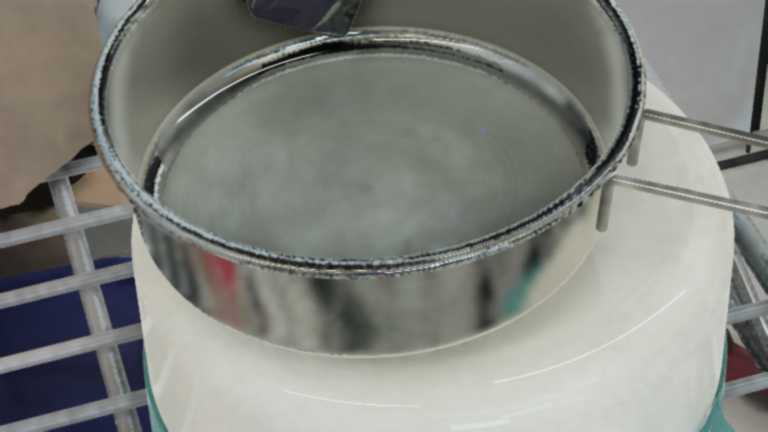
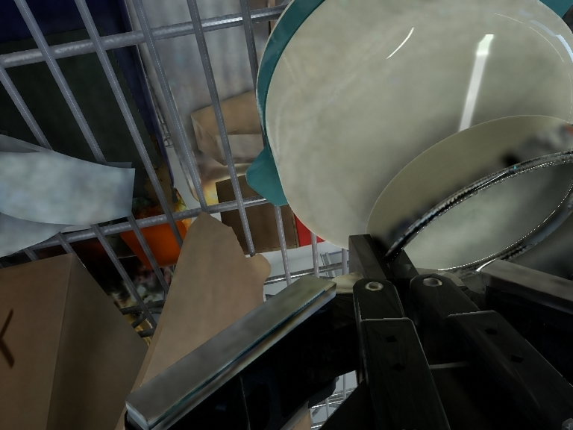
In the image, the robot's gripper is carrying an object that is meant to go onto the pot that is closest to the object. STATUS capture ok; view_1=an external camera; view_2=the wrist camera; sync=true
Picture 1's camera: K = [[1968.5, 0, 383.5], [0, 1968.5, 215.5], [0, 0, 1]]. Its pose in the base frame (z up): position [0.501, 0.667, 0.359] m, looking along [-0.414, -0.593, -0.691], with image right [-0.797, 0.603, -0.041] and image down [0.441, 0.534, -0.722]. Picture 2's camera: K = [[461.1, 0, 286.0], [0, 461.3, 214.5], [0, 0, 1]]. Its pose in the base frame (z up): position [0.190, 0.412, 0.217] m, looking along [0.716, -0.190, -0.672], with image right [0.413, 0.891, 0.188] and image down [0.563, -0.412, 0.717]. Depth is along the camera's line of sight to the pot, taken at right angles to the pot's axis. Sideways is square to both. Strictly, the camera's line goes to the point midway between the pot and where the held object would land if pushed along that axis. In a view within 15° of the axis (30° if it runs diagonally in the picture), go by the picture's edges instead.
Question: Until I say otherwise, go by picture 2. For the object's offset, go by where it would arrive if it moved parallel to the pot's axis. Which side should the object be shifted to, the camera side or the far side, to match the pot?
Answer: The camera side, 17.0 mm.
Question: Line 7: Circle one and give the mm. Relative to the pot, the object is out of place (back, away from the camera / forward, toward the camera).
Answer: Back, away from the camera, 17.0 mm
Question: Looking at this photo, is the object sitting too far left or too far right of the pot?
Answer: It's sitting too far right.
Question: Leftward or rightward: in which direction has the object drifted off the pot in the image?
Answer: Rightward
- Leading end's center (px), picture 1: (373, 192)
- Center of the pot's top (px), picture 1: (424, 184)
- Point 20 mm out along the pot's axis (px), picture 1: (421, 106)
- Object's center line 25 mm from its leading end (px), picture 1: (366, 90)
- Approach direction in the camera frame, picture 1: [0.04, 0.72, 0.69]
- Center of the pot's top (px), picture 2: (438, 167)
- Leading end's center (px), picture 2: (472, 206)
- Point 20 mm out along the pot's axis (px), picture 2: (461, 203)
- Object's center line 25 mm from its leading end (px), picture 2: (504, 256)
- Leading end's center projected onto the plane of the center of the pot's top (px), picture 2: (459, 186)
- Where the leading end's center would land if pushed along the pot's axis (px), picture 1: (376, 236)
